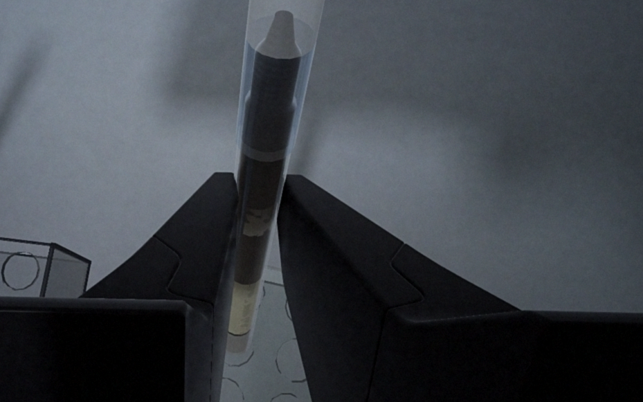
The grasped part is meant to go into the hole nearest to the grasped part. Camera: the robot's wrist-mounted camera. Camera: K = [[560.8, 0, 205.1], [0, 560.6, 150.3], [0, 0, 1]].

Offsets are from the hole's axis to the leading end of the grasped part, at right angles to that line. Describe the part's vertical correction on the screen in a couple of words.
Move it down
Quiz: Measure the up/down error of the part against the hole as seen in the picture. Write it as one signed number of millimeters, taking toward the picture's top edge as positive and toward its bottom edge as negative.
+1.7 mm
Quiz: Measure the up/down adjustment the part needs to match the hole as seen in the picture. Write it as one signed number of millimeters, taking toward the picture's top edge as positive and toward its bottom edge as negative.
-1.7 mm
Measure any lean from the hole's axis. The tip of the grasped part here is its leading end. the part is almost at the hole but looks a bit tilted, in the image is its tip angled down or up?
its tip is angled down.
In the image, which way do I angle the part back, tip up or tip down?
Tip up
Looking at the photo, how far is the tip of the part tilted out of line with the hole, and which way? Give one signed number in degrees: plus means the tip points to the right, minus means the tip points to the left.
-5°
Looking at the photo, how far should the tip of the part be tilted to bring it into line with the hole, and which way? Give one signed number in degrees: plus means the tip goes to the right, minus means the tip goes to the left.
5°
